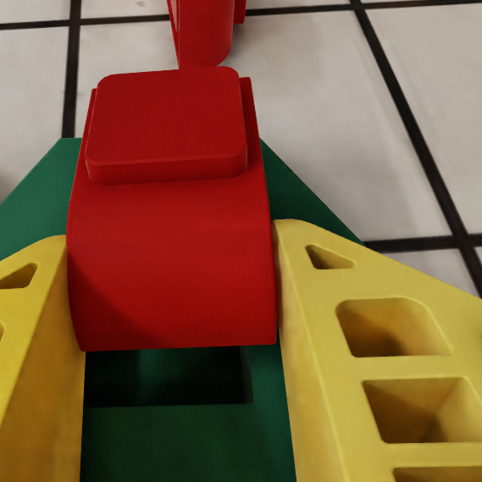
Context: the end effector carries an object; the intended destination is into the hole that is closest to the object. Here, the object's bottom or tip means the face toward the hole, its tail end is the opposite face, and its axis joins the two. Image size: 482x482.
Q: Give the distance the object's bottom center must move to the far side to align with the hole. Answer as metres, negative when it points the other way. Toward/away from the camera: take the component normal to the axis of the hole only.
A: -0.0030
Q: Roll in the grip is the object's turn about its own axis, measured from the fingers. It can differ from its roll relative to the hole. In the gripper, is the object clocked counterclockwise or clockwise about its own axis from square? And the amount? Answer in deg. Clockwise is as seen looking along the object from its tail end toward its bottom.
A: 0°
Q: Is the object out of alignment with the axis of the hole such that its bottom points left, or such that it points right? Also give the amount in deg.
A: right, 4°
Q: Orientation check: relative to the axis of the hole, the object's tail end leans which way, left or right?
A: left
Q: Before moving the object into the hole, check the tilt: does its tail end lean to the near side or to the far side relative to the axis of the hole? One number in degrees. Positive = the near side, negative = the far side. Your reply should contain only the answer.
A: -8
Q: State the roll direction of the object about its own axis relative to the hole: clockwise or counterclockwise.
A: clockwise
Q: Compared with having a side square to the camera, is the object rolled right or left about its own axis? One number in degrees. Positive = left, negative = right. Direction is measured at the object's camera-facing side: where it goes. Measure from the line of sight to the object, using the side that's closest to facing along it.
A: 6
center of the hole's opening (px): (158, 282)
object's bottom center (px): (178, 237)
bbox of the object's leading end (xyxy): [79, 151, 276, 351]
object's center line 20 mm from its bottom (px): (167, 157)
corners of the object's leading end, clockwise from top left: (107, 160), (251, 151), (276, 344), (79, 351)
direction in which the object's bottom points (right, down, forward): [0.10, 0.75, 0.65]
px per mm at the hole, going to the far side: 4.4
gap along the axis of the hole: 0.0113 m
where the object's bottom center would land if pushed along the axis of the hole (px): (178, 268)
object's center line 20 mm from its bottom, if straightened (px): (176, 168)
